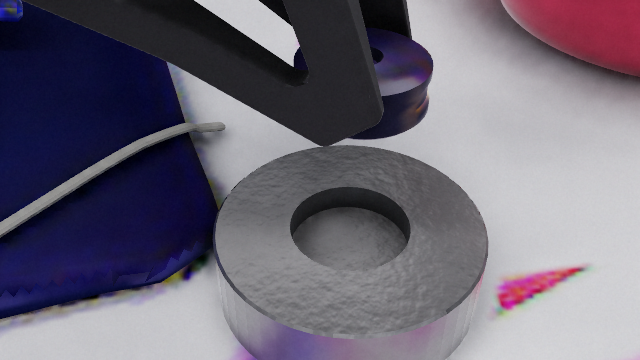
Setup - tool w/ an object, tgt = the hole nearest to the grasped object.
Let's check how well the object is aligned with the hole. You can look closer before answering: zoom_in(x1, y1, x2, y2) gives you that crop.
zoom_in(180, 40, 480, 340)
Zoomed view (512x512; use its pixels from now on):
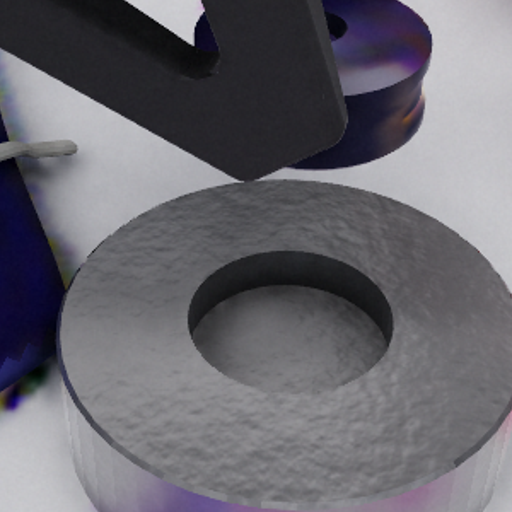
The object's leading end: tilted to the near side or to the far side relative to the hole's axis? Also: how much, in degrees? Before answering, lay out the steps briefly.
Leading end at (308, 109)
10 mm back along its center line: (312, 37)
If it were straight, that would be at (312, 38)
The difference has a component of 1.1 px to the far side
At about 4.39 px/mm, that's 1.1 / 4.39 = 0.3 mm
Its tail end leans asin(0.3 / 10) = 2° that way, so its leading end points to the near side
So: 2° to the near side
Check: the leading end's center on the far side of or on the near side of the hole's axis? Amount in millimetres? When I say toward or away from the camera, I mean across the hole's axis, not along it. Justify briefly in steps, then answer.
Leading end at (308, 109), hole at (290, 317)
Gap along the axis ≈ 32.6 mm
Pushed straight in, it lands at (298, 305)
Its miss has a component of 12.2 px to the far side
Scale that way ≈ 4.96 px/mm
Offset = 12.2 / 4.96 = 2.5 mm
So: 2.5 mm to the far side
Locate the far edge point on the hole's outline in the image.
(294, 250)
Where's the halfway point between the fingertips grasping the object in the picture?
(327, 92)
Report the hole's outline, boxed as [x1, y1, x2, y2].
[187, 250, 393, 393]
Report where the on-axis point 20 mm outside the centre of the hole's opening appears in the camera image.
(295, 203)
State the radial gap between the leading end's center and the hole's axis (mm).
2.6
